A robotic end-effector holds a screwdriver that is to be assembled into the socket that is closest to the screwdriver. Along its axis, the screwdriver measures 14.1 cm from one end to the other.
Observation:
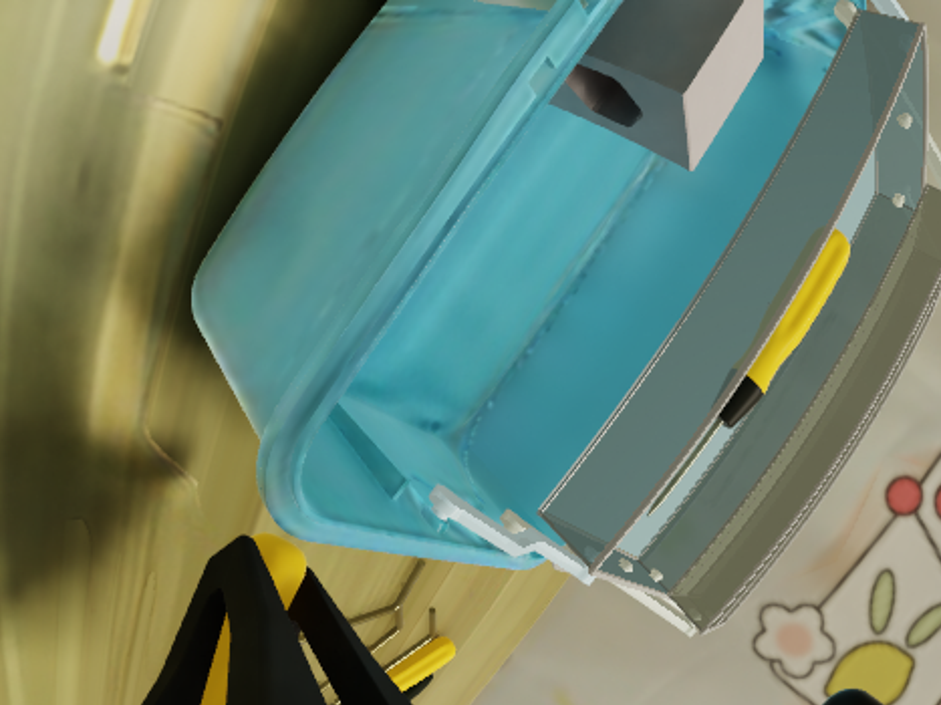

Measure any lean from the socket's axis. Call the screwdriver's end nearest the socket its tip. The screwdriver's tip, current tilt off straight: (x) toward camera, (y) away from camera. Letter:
y
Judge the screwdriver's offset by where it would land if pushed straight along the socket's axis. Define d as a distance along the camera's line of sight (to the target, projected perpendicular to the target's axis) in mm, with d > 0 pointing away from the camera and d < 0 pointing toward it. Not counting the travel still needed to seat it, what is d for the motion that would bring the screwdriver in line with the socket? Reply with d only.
9.3
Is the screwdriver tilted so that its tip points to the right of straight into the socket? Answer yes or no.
no
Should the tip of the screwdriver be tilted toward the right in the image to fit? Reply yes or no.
yes
